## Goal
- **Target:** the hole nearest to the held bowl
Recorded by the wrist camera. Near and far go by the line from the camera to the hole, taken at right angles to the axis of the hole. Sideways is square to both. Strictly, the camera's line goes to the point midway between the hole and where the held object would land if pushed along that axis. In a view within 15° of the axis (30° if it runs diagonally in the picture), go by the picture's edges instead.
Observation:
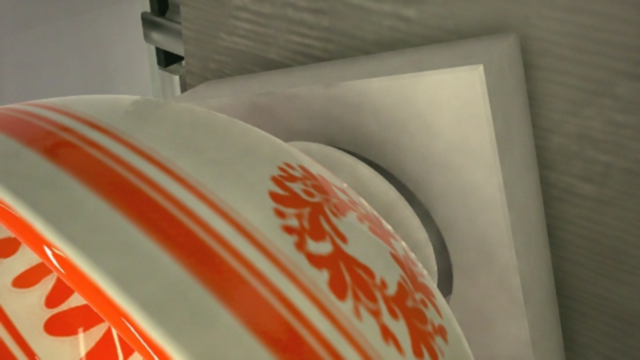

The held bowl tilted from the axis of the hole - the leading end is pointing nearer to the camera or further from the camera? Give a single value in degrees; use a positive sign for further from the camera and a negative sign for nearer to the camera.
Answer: -6

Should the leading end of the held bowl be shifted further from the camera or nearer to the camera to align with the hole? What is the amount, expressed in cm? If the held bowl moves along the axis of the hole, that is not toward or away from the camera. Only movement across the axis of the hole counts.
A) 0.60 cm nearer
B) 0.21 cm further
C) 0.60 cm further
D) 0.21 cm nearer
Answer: C

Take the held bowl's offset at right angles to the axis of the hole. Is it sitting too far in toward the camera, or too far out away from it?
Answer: Too far in toward the camera

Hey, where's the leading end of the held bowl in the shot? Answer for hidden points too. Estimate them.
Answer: (339, 234)

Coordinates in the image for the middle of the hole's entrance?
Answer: (344, 247)

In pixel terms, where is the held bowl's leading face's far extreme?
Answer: (302, 274)

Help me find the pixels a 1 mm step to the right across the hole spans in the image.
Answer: 4.3

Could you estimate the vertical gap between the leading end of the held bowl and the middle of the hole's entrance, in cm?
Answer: 0.32

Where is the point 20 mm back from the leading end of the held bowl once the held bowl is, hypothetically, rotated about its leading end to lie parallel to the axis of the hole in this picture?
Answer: (287, 288)

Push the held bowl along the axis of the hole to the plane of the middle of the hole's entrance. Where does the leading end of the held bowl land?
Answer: (347, 226)

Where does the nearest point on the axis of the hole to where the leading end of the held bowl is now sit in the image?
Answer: (337, 255)
